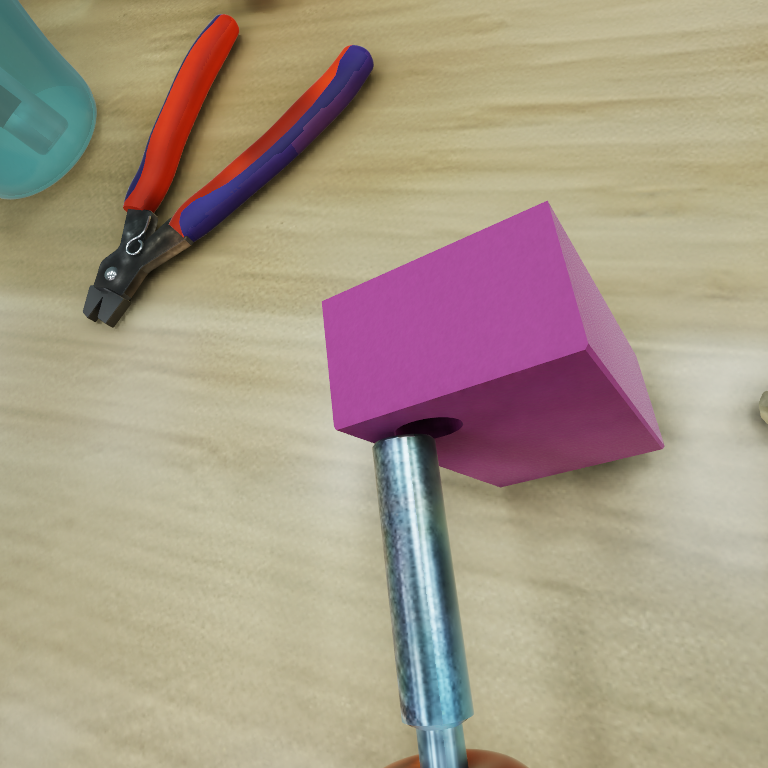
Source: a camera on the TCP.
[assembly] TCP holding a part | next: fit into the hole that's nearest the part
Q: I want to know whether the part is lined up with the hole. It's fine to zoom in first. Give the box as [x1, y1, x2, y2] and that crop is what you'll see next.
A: [230, 400, 550, 720]
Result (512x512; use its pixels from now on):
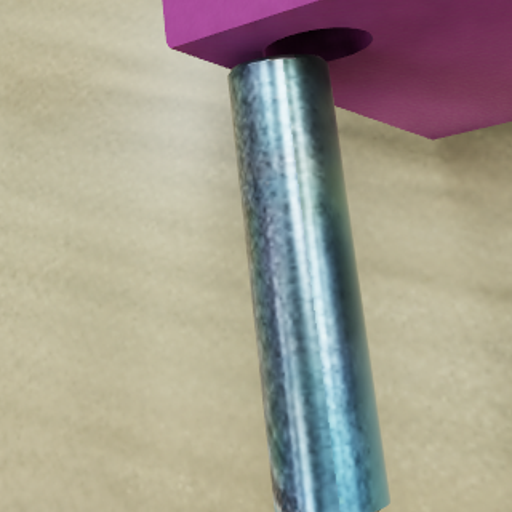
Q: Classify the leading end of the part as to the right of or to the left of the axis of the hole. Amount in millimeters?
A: 4.3 mm left
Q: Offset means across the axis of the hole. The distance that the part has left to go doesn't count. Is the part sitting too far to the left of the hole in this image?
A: Yes
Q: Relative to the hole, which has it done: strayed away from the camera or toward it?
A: away
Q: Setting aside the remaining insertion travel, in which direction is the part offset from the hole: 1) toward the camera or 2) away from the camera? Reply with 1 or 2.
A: 2
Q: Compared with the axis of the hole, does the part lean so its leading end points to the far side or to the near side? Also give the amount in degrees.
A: 4° to the near side
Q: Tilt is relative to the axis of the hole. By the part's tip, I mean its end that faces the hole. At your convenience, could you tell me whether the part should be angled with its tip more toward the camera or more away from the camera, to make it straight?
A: Away
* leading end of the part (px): (277, 65)
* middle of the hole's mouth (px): (317, 47)
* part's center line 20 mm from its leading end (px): (303, 270)
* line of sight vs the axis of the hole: 73°
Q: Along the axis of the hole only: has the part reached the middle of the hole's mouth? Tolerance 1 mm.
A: yes
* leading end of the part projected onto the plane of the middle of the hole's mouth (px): (276, 57)
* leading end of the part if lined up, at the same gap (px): (319, 55)
